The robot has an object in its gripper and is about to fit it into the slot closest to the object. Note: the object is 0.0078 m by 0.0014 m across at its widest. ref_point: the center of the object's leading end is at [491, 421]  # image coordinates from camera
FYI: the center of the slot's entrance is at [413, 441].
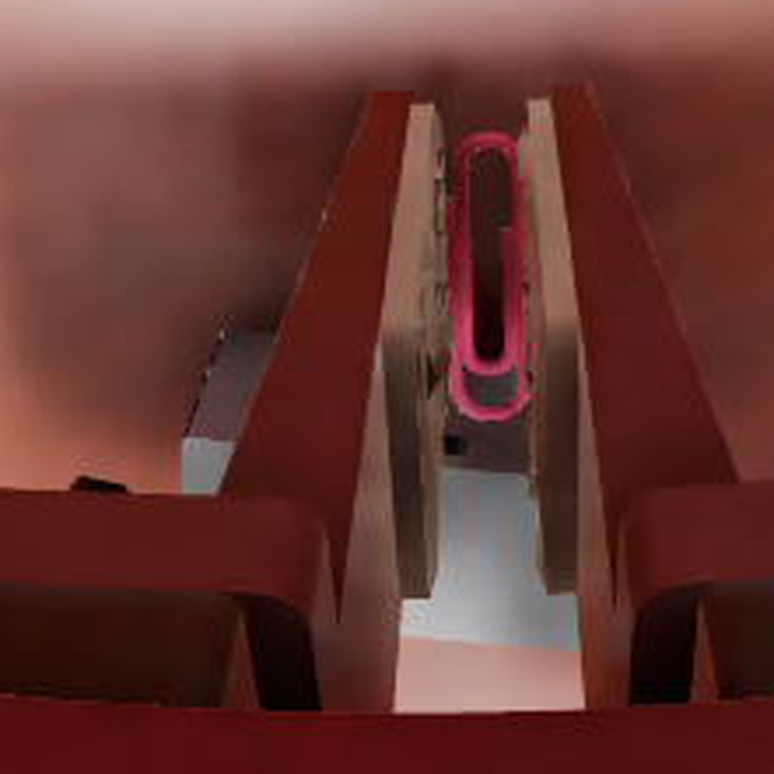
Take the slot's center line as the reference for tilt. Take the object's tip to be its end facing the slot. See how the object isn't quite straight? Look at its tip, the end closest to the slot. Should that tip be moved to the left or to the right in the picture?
Left
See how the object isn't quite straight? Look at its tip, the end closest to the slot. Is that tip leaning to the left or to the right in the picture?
Right
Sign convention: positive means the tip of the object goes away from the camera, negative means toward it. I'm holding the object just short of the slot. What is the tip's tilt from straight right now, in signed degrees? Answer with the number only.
-5
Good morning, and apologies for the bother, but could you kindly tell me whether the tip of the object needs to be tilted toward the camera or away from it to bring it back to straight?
Away
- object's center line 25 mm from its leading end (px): [483, 167]
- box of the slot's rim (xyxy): [363, 427, 463, 454]
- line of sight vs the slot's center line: 57°
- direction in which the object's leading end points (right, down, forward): [0.04, 0.98, 0.19]
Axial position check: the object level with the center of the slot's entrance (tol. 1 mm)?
no
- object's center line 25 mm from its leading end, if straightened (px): [526, 177]
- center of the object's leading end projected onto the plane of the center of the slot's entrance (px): [487, 450]
